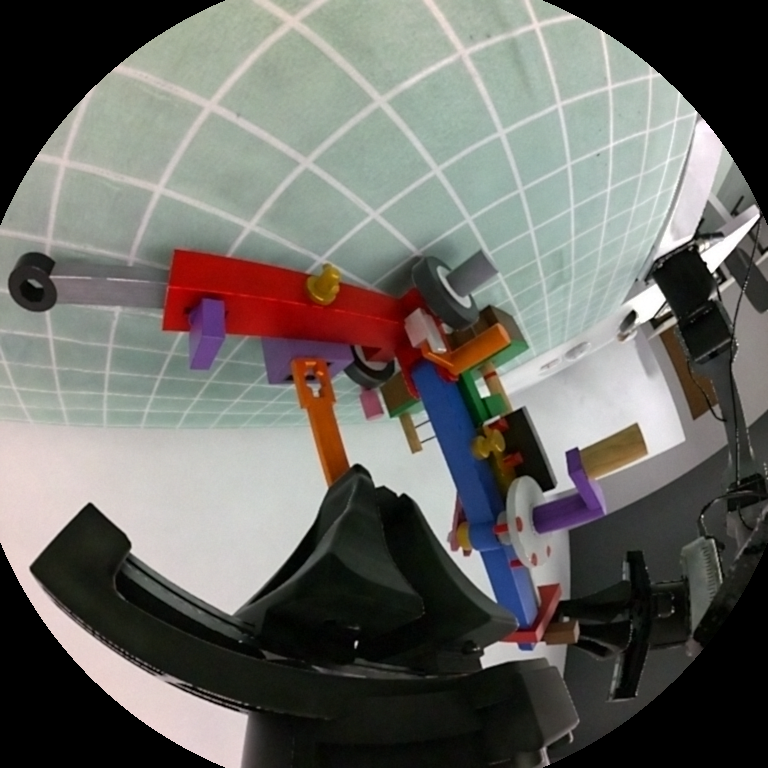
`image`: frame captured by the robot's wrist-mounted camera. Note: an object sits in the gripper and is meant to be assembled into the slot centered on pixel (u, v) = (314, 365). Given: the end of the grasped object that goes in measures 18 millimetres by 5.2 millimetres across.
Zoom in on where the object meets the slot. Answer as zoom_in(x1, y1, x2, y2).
zoom_in(210, 310, 390, 490)
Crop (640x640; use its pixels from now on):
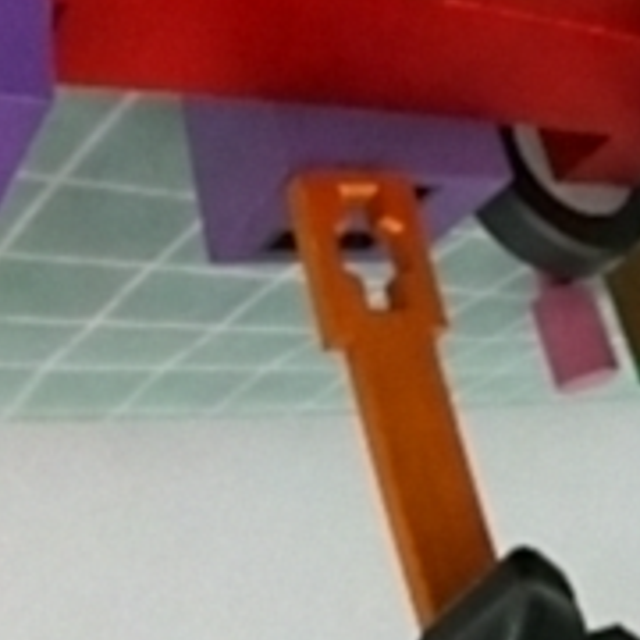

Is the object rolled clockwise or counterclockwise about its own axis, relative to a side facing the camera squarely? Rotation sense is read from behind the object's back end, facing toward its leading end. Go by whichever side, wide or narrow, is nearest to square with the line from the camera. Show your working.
Across its leading end, its midline runs from (292, 180) to (402, 181)
Square to the camera, that would run from (289, 195) to (408, 166)
So it's rolled about 30° clockwise
Answer: Clockwise

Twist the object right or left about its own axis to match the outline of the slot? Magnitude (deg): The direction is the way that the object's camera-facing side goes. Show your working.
Across its leading end, its midline runs from (292, 180) to (402, 181)
Matched to the slot, that would run from (294, 177) to (399, 184)
So it's rolled about 5° left
Answer: 5° right

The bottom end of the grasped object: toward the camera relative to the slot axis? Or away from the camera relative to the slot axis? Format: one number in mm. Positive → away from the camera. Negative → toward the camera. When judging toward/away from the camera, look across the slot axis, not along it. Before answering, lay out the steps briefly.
Leading end at (348, 181), slot at (371, 196)
Gap along the axis ≈ 2.9 mm
Pushed straight in, it lands at (344, 164)
Its miss has a component of 37.9 px toward the camera
Scale that way ≈ 2.86 px/mm
Offset = 37.9 / 2.86 = 13.3 mm
Answer: -13.3
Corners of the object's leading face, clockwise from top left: (298, 171), (409, 173), (394, 190), (285, 189)
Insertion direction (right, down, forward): [-0.32, -0.90, 0.29]
